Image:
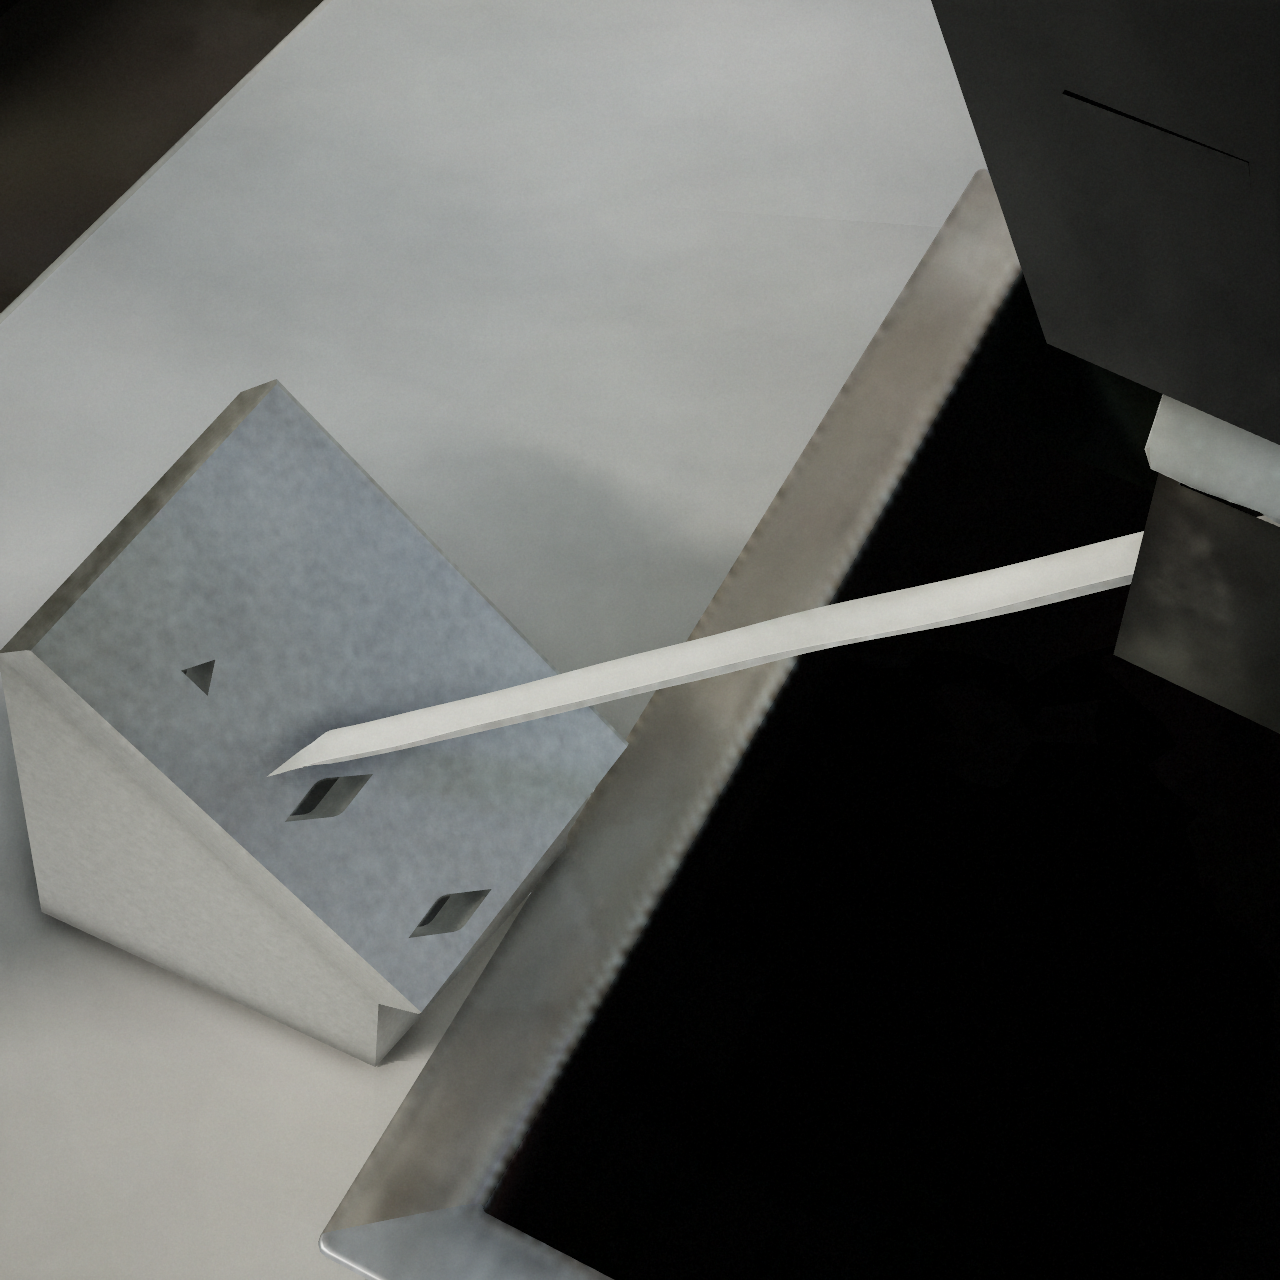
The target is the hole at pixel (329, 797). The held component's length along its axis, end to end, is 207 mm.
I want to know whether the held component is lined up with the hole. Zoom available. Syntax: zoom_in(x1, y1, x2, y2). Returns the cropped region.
zoom_in(110, 560, 530, 980)
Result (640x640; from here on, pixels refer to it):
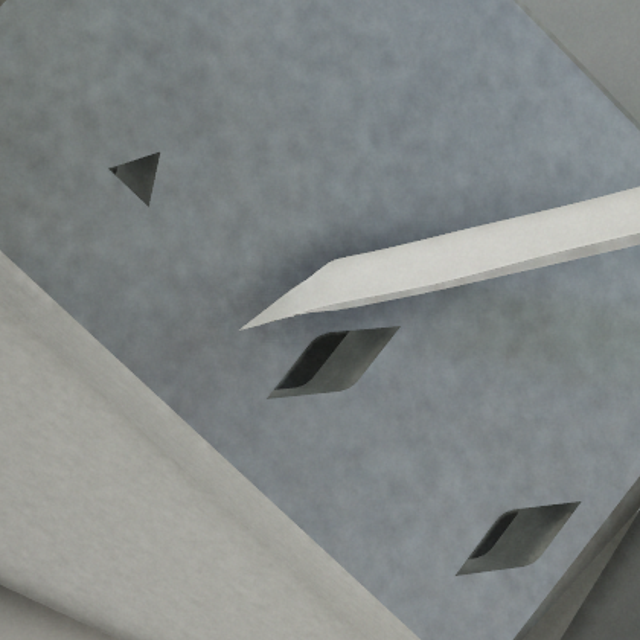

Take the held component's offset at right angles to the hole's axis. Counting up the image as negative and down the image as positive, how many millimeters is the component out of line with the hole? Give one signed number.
-6.0 mm

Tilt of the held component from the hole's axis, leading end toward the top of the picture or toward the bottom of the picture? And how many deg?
8 degrees down

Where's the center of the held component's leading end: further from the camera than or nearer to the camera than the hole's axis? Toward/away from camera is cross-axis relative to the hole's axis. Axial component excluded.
Nearer

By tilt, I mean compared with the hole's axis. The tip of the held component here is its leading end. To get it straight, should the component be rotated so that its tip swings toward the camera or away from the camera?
Away from the camera
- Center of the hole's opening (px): (334, 361)
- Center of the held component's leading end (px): (289, 294)
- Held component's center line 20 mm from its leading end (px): (418, 264)
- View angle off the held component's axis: 34 degrees
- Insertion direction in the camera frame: [-0.51, 0.04, 0.86]
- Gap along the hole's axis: 7.0 mm
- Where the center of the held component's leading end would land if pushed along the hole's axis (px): (260, 293)
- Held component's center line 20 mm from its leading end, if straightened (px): (377, 295)
